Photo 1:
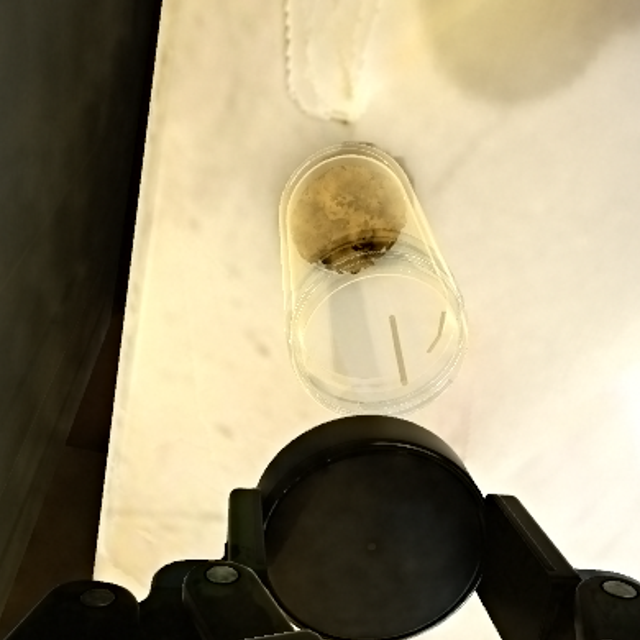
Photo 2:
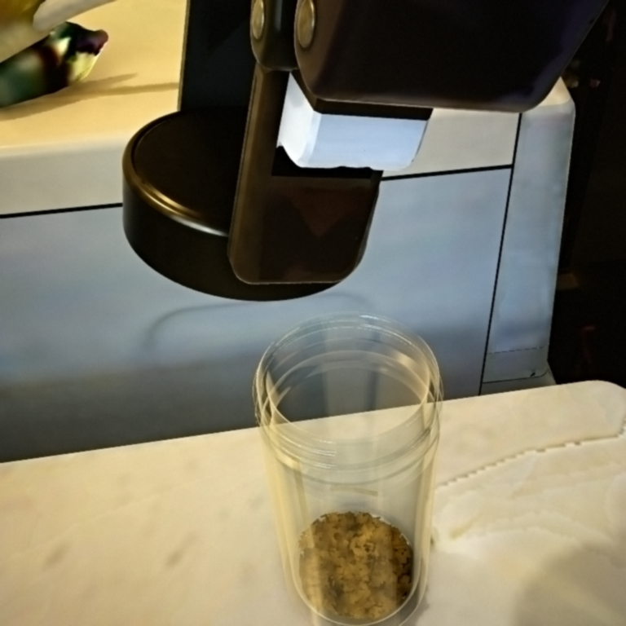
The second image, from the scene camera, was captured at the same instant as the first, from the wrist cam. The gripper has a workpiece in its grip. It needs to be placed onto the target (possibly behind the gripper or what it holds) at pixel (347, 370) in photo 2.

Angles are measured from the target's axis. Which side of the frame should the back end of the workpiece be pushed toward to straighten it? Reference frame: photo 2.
Left

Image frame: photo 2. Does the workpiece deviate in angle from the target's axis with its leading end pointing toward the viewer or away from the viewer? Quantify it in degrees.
1° toward

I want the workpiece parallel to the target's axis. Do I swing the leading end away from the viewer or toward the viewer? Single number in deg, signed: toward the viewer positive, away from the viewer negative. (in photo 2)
-1

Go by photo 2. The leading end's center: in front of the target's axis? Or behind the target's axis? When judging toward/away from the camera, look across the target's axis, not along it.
Behind

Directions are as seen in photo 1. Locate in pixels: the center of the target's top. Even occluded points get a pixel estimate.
(380,350)

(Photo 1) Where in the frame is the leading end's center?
(362,518)

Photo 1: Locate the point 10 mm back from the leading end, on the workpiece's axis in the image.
(369,541)

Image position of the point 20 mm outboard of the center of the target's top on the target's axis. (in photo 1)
(389,391)

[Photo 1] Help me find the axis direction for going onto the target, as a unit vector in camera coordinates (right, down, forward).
[0.03, -0.60, 0.80]

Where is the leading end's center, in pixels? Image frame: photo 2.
(247,223)

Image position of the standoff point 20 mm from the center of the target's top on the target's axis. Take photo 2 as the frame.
(345,308)

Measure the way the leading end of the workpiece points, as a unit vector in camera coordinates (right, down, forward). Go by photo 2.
[-0.15, 0.76, 0.63]

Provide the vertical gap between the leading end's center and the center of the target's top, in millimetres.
43.9

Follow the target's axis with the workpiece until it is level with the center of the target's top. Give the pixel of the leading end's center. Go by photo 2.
(266,372)

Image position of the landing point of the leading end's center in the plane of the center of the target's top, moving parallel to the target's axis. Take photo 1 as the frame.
(347,412)
